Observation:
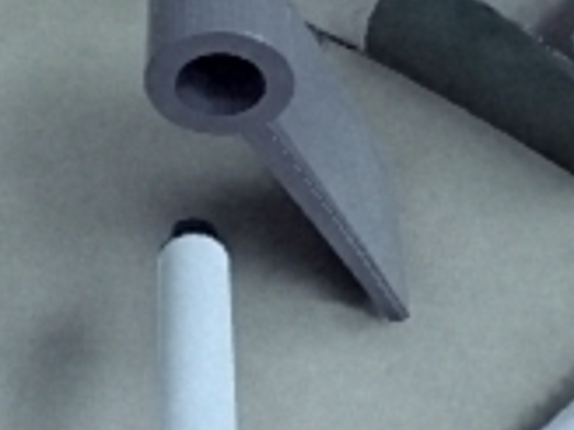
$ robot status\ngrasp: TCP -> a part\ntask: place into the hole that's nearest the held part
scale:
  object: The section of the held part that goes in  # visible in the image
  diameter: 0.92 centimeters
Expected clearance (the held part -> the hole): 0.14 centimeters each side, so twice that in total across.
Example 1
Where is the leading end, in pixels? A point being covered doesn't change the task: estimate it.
x=192, y=236
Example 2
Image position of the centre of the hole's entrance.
x=220, y=85
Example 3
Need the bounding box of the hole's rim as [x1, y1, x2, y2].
[174, 53, 265, 116]
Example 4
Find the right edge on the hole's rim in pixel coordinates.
x=265, y=86
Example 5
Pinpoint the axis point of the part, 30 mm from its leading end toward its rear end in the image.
x=195, y=389
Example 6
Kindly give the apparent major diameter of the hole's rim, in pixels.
91 px
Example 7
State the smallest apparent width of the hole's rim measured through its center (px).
63 px
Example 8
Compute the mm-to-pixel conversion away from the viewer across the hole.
5.2
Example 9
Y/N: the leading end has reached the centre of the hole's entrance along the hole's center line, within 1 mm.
No
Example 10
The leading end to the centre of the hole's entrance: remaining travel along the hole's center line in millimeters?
15.0 mm
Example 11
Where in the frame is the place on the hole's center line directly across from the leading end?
x=222, y=161
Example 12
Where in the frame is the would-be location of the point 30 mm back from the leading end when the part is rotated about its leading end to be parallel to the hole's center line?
x=192, y=418
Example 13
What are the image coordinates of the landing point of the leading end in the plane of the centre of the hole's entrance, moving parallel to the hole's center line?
x=192, y=161
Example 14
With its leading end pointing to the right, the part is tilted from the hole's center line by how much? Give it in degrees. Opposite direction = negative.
-0.8
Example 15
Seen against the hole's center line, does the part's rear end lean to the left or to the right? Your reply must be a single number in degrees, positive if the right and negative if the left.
0.8
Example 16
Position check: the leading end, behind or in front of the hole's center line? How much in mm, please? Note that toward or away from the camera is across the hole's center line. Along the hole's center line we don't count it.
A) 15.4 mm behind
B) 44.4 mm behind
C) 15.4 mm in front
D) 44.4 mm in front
A
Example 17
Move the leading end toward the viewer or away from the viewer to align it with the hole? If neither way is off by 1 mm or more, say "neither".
Toward
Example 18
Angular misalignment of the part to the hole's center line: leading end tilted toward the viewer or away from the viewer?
Away
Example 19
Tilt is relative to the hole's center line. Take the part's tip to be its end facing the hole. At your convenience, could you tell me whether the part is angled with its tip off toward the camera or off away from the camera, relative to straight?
Away
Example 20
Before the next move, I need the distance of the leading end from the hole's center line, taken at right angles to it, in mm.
15.9 mm
